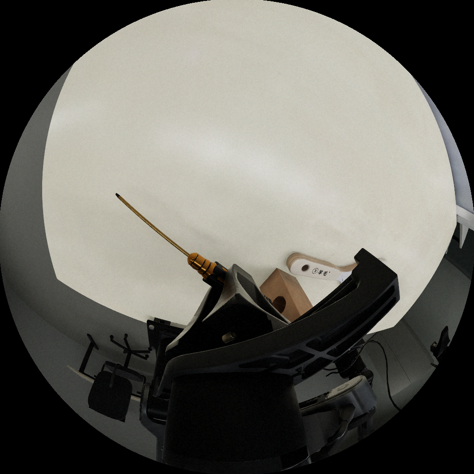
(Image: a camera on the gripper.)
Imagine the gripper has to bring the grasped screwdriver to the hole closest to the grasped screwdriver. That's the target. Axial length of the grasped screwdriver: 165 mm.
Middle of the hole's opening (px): [278, 305]
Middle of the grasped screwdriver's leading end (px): [265, 307]
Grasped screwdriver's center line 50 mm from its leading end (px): [224, 281]
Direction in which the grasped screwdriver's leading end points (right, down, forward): [0.74, 0.62, 0.26]
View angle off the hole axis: 49 deg
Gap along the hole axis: 28.6 mm
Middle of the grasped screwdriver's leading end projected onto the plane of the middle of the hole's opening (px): [285, 314]
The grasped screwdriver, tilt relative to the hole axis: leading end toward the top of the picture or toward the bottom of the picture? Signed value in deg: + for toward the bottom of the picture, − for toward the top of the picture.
+11
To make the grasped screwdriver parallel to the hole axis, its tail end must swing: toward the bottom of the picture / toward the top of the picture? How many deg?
Down, 11 deg
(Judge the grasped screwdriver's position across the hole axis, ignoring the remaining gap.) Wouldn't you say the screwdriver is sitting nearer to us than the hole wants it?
Yes
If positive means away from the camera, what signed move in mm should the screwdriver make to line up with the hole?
+15.7 mm
